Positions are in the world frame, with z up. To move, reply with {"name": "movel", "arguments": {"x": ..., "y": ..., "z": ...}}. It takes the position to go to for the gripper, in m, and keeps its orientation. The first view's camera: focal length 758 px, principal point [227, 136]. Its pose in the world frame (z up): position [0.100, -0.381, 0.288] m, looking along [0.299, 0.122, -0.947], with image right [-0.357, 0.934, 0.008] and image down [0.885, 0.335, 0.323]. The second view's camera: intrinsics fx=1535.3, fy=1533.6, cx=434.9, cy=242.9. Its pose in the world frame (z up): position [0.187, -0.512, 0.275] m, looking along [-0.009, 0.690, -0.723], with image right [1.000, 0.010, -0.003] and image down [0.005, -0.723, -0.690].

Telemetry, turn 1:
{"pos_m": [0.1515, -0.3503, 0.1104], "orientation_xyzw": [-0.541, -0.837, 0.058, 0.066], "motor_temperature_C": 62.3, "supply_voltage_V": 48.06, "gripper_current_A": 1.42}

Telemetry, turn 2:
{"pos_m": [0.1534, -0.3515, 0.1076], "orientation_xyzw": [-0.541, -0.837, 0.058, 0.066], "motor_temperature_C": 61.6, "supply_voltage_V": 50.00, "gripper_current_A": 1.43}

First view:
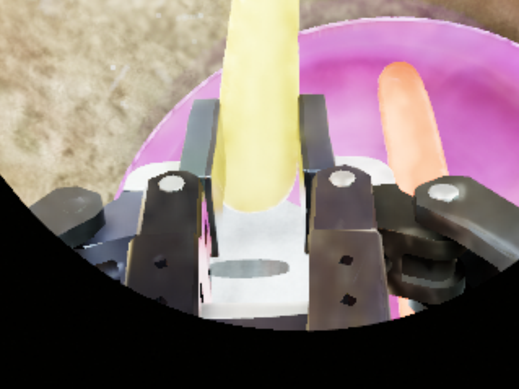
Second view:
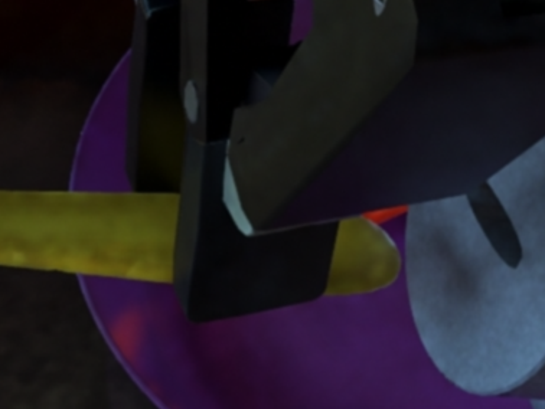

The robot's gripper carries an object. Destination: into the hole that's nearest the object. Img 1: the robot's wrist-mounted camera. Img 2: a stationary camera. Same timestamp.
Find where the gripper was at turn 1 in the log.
[0.1515, -0.3503, 0.1104]
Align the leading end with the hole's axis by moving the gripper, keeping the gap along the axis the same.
{"name": "movel", "arguments": {"x": 0.1578, "y": -0.3508, "z": 0.1166}}
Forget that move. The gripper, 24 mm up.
{"name": "movel", "arguments": {"x": 0.1534, "y": -0.3515, "z": 0.1316}}
